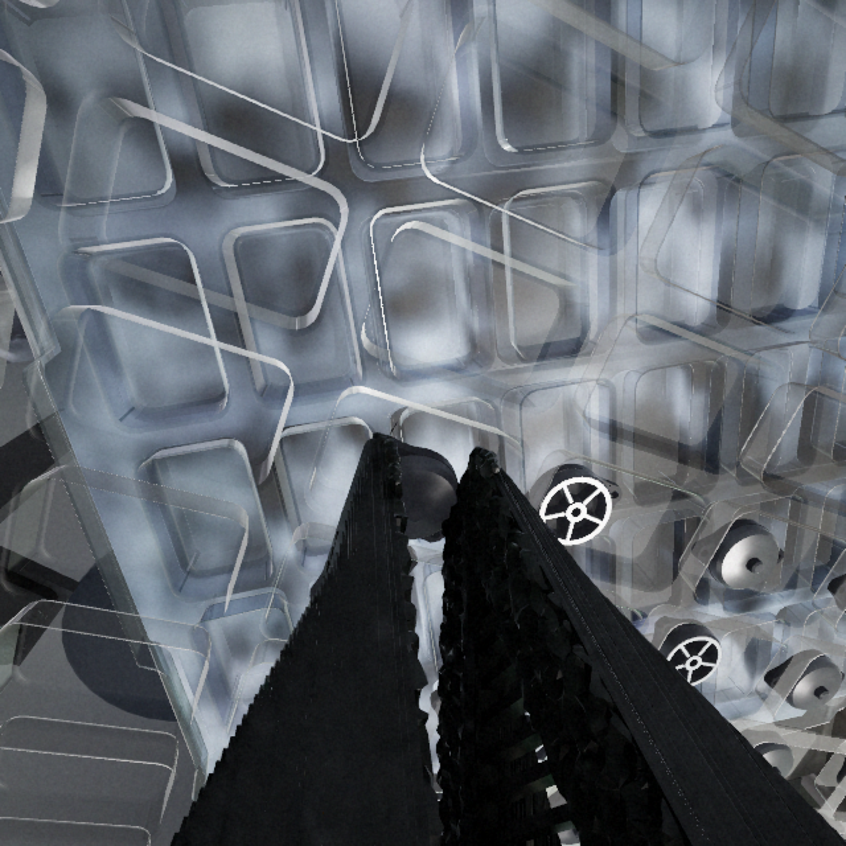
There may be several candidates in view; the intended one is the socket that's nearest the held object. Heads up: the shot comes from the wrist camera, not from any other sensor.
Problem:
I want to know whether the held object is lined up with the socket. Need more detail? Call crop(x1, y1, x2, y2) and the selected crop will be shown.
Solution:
crop(240, 280, 620, 660)
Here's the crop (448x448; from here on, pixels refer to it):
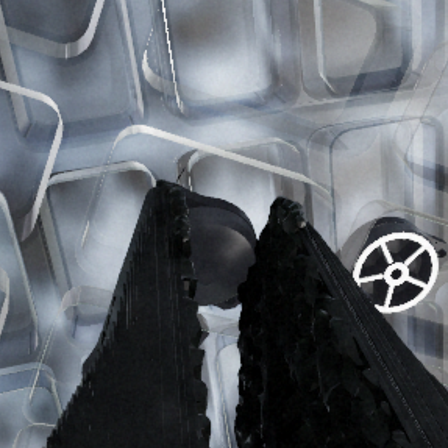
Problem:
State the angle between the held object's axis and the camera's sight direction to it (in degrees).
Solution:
37
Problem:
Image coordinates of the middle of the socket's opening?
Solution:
(211, 229)
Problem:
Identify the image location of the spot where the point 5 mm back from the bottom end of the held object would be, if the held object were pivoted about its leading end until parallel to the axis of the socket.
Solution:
(204, 258)
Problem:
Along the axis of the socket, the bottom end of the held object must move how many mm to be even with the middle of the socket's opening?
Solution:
4.5 mm
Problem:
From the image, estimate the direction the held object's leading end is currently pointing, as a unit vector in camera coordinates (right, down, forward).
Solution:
[-0.14, -0.49, 0.86]
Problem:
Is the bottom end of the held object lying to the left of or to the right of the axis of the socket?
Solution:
Left
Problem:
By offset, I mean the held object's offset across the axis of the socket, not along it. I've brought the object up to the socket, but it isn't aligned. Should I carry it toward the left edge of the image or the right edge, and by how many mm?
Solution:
The right edge, 2.9 mm
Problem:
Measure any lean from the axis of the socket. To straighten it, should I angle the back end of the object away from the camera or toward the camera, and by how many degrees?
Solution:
Toward the camera, 9 degrees
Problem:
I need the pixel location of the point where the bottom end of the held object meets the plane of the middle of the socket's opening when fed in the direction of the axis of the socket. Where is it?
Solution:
(195, 233)
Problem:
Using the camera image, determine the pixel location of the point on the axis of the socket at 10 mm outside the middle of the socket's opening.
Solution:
(222, 256)
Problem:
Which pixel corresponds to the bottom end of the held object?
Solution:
(199, 244)
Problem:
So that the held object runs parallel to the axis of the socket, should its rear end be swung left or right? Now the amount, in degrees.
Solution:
5 deg right
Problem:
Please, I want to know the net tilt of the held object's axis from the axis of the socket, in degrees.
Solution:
10
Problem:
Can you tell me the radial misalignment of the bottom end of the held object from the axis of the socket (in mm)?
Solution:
2.9
